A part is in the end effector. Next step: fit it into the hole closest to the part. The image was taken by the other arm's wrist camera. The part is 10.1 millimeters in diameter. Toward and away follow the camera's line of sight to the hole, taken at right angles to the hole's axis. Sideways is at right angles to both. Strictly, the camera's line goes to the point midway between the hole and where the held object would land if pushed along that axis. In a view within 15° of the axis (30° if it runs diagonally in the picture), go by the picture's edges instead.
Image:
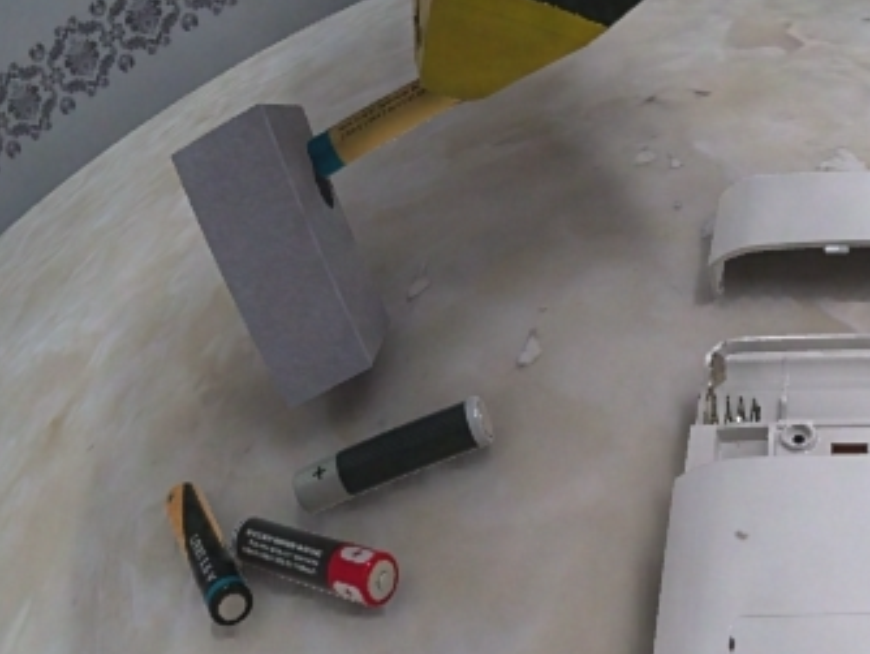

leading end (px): (314, 161)
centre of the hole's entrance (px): (323, 185)
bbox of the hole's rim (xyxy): [312, 162, 333, 208]
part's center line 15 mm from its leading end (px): (372, 126)
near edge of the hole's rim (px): (318, 188)
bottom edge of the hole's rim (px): (332, 208)
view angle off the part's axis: 76°
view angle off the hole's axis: 78°
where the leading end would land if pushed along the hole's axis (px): (311, 163)
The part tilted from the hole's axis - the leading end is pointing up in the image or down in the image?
down
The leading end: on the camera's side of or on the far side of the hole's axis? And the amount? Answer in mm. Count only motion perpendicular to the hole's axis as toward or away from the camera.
Unclear from this view: somewhere between 12.0 mm to the camera's side and 0.0 mm. A closer look or another angle would help.
